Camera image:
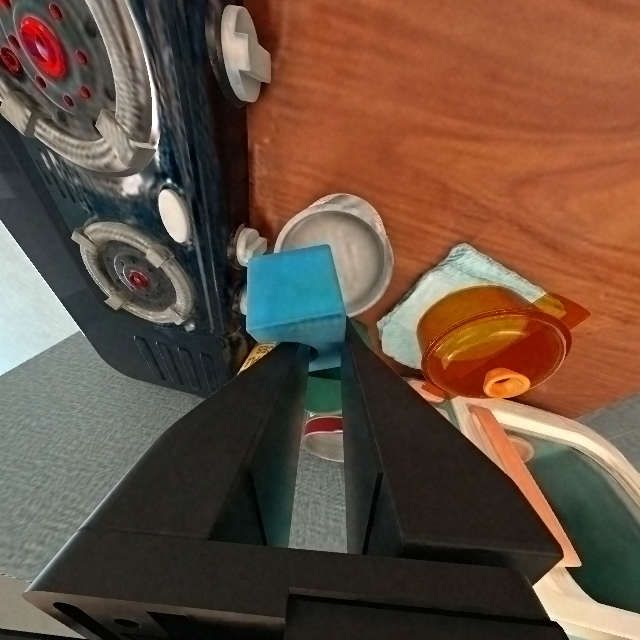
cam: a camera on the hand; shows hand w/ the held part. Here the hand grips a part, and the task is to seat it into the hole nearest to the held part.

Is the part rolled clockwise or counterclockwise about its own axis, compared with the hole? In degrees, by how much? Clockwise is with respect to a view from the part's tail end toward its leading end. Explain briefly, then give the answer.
Across its leading end, its midline runs from [289, 351] to [338, 342]
Matched to the hole, that would run from [289, 343] to [339, 349]
So it's rolled about 17° counterclockwise
Final answer: counterclockwise, 17°
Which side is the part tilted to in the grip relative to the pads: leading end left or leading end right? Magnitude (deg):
right, 3°
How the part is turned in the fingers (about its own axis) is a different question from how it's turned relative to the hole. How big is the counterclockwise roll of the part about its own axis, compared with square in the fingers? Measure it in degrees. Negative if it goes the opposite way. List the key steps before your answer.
Across its leading end, its midline runs from [289, 351] to [338, 342]
Square in the fingers, that would run from [289, 346] to [339, 347]
So it's rolled about 11° counterclockwise
Final answer: +11
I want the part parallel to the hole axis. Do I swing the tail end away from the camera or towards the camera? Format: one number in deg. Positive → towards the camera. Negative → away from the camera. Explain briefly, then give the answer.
If it were straight, the part would be seen about 22° from end-on
It's seen about 21° from end-on
Its tail end leans 22 - 21 = 1° towards the camera, so its leading end points away from the camera
Final answer: -1
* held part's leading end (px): [313, 346]
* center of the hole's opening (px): [322, 356]
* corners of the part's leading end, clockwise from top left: [287, 329], [334, 321], [343, 366], [291, 375]
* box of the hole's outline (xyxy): [296, 334, 347, 380]
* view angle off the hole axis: 19°
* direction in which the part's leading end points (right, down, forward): [0.09, 0.45, 0.89]
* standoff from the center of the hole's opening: 20.7 mm
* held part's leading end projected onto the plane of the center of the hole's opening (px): [317, 357]
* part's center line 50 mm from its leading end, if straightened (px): [297, 300]
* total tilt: 1°
